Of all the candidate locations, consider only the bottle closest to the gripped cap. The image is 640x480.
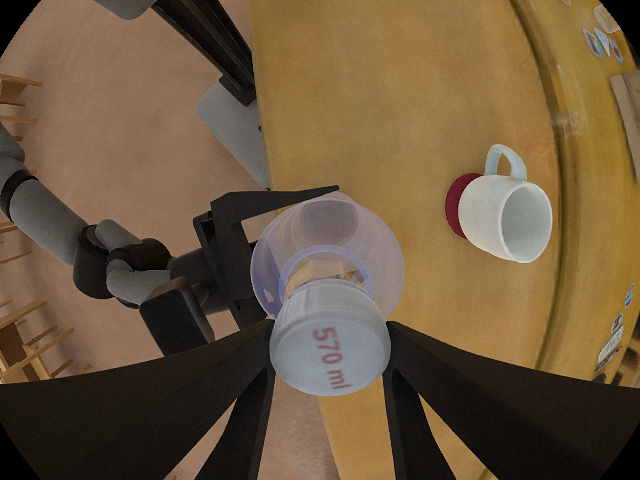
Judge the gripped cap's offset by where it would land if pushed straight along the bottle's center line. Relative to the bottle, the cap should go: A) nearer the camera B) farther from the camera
A

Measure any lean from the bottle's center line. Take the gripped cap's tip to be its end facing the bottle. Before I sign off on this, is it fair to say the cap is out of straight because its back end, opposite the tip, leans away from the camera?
Yes

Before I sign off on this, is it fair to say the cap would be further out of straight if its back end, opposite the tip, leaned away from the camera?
Yes

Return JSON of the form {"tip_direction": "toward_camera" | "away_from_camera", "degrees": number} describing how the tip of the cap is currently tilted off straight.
{"tip_direction": "toward_camera", "degrees": 5}

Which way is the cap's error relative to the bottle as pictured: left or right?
Right

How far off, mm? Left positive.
-2.1 mm
